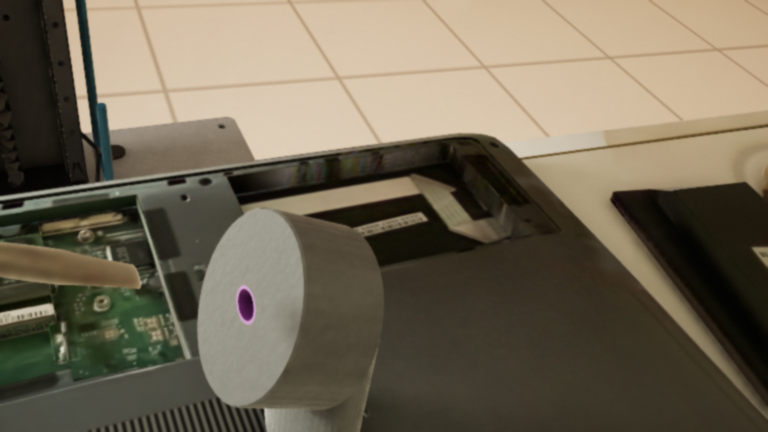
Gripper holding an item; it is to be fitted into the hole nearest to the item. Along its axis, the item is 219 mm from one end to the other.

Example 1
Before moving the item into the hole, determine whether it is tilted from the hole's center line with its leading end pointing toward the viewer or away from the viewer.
Away
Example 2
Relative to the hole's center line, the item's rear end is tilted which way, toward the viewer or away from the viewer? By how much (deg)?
5.0° toward
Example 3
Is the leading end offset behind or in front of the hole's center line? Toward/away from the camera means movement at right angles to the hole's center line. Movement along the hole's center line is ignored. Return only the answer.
Behind
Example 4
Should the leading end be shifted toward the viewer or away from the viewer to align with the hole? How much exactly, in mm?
1.3 mm toward
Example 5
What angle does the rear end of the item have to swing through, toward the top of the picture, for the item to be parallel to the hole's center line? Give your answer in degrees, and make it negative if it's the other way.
0.9
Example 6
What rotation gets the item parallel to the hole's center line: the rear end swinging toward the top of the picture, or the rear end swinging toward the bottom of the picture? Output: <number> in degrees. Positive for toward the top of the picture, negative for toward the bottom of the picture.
0.9
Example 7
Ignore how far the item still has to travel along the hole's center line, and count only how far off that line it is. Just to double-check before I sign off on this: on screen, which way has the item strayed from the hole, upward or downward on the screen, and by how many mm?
Upward, 3.1 mm
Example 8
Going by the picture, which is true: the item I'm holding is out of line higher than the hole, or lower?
higher
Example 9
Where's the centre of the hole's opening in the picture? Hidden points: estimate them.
(245, 304)
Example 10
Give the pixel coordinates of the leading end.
(136, 276)
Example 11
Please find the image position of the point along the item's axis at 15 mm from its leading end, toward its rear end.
(69, 268)
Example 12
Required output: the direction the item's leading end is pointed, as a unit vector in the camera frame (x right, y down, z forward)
[0.68, 0.17, 0.71]
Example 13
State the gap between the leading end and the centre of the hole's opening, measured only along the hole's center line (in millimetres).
27.7
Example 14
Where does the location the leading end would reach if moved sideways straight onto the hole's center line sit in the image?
(136, 291)
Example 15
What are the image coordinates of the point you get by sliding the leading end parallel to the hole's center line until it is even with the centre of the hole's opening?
(245, 291)
